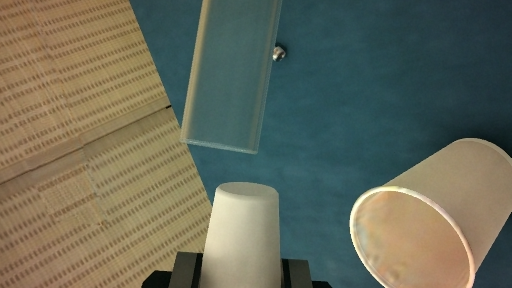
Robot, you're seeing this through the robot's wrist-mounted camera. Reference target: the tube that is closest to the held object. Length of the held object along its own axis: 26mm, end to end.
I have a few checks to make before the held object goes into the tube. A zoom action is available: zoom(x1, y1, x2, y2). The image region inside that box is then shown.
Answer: zoom(150, 58, 380, 288)
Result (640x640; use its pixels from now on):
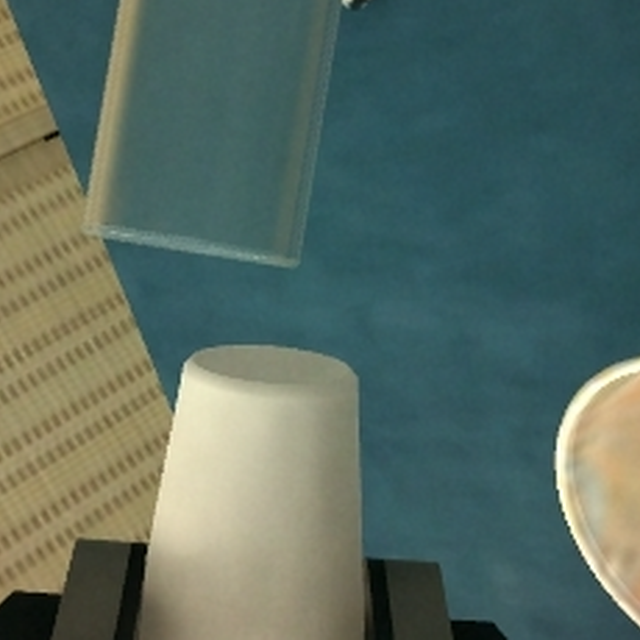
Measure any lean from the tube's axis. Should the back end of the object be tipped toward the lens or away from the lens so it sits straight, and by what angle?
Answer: Toward the lens, 10°
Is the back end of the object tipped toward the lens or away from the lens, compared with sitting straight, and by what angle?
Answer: Away from the lens, 10°
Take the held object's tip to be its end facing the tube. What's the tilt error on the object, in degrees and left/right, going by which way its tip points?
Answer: 5° left
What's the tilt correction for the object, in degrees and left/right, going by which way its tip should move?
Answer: 5° right
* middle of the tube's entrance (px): (189, 251)
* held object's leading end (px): (271, 363)
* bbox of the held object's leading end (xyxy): [183, 343, 358, 386]
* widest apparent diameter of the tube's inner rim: 195 px
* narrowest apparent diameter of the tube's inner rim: 1 px
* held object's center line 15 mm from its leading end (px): (257, 528)
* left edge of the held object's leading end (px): (183, 356)
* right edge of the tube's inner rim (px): (286, 267)
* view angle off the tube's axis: 90°
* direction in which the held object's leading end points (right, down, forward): [0.08, -0.98, -0.16]
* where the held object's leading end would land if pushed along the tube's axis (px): (287, 267)
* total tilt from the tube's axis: 11°
